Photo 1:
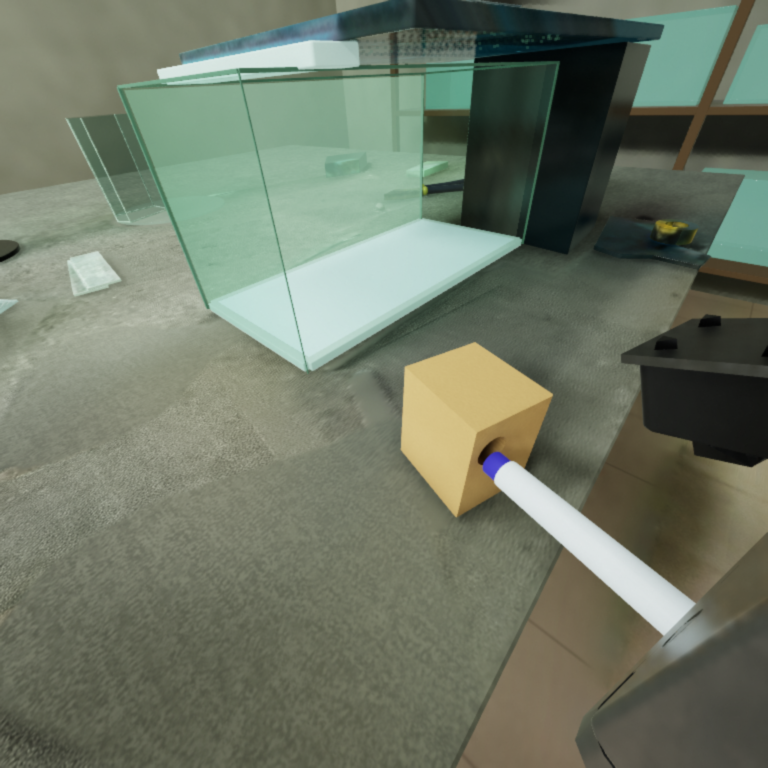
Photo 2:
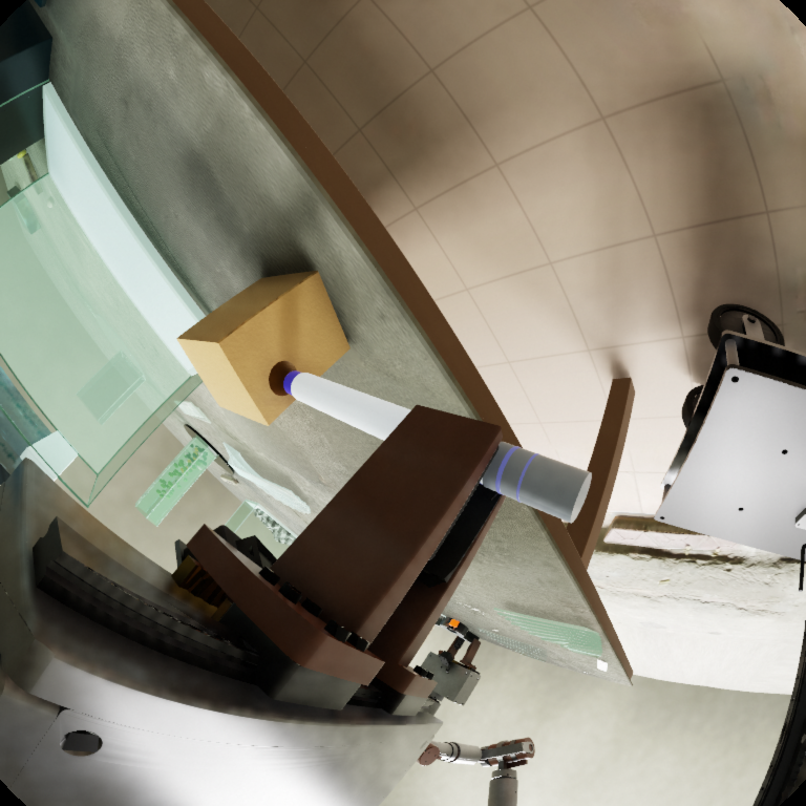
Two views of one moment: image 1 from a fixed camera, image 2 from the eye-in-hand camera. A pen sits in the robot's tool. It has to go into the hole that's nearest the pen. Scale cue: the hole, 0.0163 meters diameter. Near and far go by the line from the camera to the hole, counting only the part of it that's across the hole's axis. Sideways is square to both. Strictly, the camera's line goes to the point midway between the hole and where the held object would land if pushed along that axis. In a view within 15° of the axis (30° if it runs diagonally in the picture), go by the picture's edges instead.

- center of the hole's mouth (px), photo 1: (491, 451)
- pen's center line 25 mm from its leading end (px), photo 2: (325, 395)
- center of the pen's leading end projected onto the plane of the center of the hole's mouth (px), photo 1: (485, 456)
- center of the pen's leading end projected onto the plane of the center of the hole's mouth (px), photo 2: (289, 381)
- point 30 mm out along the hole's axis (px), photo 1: (546, 502)
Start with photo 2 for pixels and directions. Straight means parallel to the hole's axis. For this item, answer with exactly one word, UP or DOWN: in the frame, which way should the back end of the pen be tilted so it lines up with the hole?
UP
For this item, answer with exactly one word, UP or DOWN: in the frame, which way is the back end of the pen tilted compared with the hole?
DOWN
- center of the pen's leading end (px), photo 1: (491, 461)
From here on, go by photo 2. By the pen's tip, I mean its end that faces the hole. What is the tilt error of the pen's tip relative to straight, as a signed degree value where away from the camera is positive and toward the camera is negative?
+4°
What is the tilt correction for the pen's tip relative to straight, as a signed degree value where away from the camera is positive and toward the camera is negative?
-4°
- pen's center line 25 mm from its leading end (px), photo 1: (538, 501)
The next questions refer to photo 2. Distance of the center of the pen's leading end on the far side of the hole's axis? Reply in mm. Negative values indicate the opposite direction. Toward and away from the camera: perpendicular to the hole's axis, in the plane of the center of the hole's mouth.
3
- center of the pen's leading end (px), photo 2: (293, 382)
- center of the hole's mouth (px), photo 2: (283, 378)
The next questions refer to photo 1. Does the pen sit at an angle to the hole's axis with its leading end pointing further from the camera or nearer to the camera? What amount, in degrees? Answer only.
6° further
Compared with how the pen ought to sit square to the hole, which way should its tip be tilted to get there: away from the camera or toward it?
Toward it
